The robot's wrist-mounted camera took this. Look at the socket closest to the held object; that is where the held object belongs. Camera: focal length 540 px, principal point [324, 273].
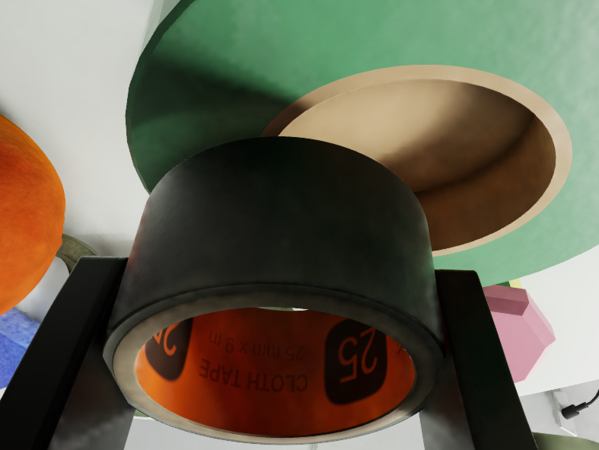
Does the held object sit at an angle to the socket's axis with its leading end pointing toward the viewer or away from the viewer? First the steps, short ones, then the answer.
If it were straight, the held object would be seen about 60° from end-on
It's seen about 49° from end-on
Its tail end leans 60 - 49 = 11° toward the viewer, so its leading end points away from the viewer
So: Away
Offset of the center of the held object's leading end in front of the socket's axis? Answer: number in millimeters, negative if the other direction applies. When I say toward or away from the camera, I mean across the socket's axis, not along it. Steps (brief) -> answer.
Leading end at [286, 246], socket at [404, 186]
Gap along the axis ≈ 10.0 mm
Pushed straight in, it lands at [289, 197]
Its miss has a component of 11.4 px away from the viewer
Scale that way ≈ 3.45 px/mm
Offset = 11.4 / 3.45 = 3.3 mm
So: -3.3
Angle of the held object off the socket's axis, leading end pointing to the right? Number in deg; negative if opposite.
-2
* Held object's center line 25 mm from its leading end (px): [279, 382]
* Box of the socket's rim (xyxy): [263, 79, 556, 254]
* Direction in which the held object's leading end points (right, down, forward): [0.00, -0.78, 0.62]
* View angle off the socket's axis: 54 deg
